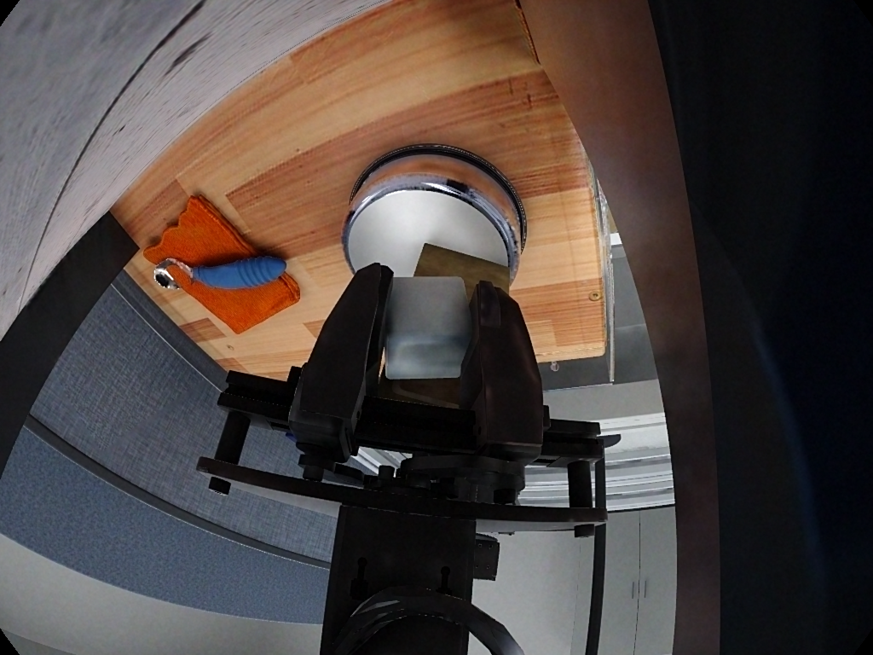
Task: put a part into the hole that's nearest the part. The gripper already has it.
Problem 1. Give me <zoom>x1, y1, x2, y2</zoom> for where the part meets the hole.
<zoom>280, 270, 540, 530</zoom>
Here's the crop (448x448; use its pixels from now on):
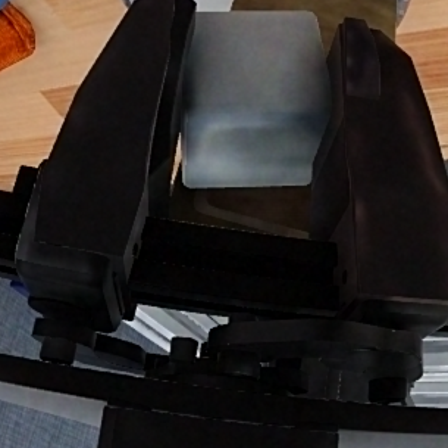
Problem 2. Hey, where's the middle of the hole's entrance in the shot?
[286, 166]
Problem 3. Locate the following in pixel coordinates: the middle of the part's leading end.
[242, 138]
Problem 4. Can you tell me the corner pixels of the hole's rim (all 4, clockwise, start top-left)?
[233, 96], [358, 132], [344, 241], [203, 203]
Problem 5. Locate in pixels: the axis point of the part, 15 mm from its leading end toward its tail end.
[249, 91]
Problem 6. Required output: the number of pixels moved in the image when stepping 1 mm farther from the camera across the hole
4.1
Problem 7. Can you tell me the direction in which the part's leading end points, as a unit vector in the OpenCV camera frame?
[-0.13, 0.60, 0.79]
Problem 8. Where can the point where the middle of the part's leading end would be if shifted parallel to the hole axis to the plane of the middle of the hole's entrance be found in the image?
[240, 144]
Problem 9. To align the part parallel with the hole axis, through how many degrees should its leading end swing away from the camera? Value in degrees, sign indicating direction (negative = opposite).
-1.7
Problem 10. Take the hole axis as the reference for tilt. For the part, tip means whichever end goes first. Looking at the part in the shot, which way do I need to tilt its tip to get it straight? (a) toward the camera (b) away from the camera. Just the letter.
a
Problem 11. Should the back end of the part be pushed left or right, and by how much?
Right, 5.0°
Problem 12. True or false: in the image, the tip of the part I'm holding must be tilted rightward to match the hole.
False
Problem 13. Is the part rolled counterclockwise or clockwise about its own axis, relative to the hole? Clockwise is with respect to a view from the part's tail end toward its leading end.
Counterclockwise
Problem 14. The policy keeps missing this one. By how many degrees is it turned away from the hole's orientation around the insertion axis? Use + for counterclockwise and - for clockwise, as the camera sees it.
17.1°
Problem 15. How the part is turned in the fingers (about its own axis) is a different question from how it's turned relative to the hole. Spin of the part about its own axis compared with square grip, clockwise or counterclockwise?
Counterclockwise
